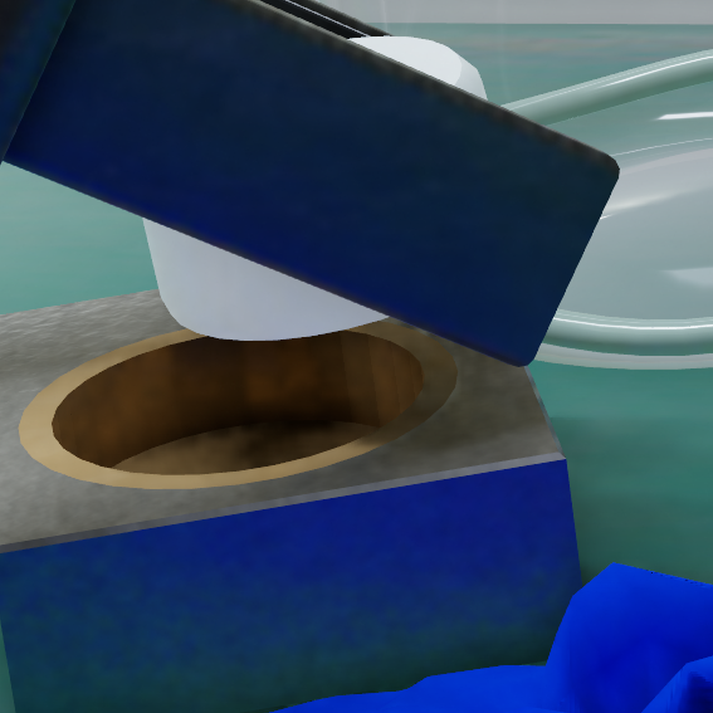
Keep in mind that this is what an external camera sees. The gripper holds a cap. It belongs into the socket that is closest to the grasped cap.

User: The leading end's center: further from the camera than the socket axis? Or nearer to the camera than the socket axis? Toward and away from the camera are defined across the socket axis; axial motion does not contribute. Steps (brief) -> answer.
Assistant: Leading end at (341, 261), socket at (237, 398)
Gap along the axis ≈ 11.8 mm
Pushed straight in, it lands at (357, 373)
Its miss has a component of 8.4 px further from the camera
Scale that way ≈ 3.74 px/mm
Offset = 8.4 / 3.74 = 2.2 mm
Final answer: Further
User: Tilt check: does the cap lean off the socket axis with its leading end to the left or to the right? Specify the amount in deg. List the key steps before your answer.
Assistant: Leading end at (341, 261)
10 mm back along its center line: (317, 168)
If it were straight, that would be at (328, 165)
The difference has a component of 11.1 px to the left
At about 10.32 px/mm, that's 11.1 / 10.32 = 1.1 mm
Its upper end leans asin(1.1 / 10) = 6° that way, so its leading end points to the right
Final answer: Right, 6 deg
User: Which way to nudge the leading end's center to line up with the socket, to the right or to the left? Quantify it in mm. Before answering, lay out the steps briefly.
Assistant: Leading end at (341, 261), socket at (237, 398)
Gap along the axis ≈ 11.8 mm
Pushed straight in, it lands at (357, 373)
Its miss has a component of 122.1 px to the right
Scale that way ≈ 10.2 px/mm
Offset = 122.1 / 10.2 = 12.0 mm
Final answer: Left, 12.0 mm
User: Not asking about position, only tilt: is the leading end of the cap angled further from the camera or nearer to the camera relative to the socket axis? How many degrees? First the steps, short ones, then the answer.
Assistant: Leading end at (341, 261)
10 mm back along its center line: (317, 168)
If it were straight, that would be at (328, 165)
The difference has a component of 0.5 px nearer to the camera
At about 3.41 px/mm, that's 0.5 / 3.41 = 0.1 mm
Its upper end leans asin(0.1 / 10) = 1° that way, so its leading end points further from the camera
Final answer: Further, 1 deg
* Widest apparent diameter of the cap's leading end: 364 px
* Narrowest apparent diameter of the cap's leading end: 132 px
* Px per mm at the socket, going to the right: 10.2
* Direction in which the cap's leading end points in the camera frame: [0.23, 0.90, 0.36]
